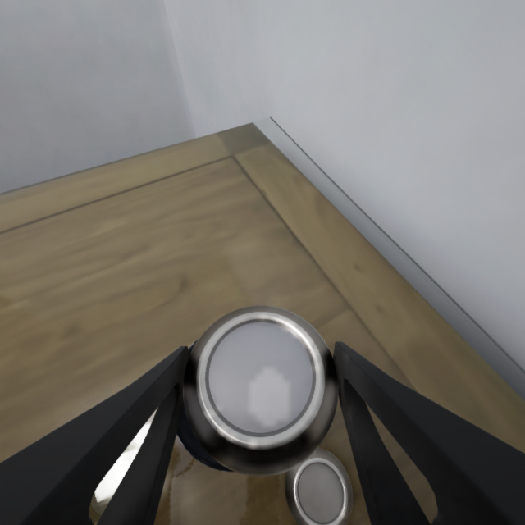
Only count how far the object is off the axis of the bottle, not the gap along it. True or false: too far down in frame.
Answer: False
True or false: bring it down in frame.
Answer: True
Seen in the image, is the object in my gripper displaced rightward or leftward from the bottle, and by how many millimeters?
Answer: Rightward, 11 mm
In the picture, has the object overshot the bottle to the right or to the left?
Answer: It has overshot to the right.
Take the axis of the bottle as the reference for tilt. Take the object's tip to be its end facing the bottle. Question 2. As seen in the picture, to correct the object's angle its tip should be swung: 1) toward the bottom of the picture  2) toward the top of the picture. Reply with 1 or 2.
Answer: 2
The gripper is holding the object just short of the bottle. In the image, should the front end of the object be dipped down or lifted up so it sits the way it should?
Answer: up
